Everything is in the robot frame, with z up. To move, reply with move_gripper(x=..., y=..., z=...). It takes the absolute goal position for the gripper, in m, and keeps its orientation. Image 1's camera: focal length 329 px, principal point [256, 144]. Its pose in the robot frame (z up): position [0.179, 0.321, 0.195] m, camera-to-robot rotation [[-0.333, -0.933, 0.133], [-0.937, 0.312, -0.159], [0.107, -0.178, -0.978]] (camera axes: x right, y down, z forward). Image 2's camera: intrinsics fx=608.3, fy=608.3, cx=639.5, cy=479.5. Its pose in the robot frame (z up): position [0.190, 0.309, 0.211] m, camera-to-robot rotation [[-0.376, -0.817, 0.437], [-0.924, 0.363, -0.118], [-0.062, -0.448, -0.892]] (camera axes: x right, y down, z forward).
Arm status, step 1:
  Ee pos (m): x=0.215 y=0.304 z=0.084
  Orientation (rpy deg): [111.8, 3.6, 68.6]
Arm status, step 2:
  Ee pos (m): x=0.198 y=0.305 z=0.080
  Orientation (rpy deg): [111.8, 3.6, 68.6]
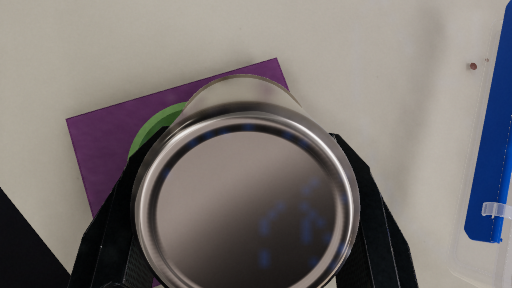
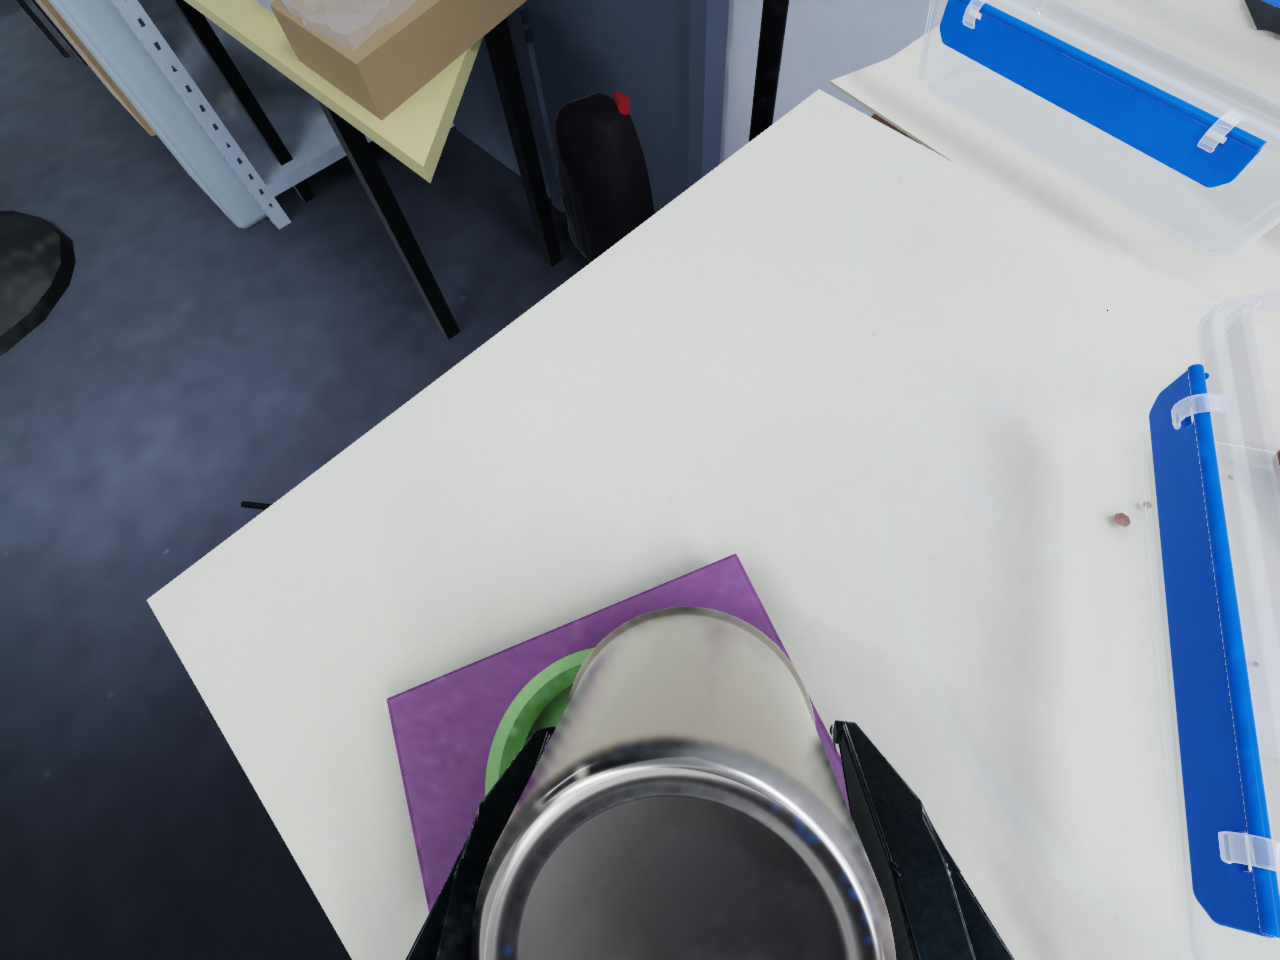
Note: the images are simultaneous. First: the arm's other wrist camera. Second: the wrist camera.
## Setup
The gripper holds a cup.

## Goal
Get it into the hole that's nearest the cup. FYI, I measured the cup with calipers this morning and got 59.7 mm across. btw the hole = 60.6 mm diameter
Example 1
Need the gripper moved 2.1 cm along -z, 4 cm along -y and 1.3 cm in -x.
move_gripper(x=0.185, y=0.265, z=0.059)

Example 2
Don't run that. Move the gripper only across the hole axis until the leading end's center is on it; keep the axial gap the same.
move_gripper(x=0.198, y=0.328, z=0.080)

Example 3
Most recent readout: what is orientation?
[111.8, 3.6, 68.6]
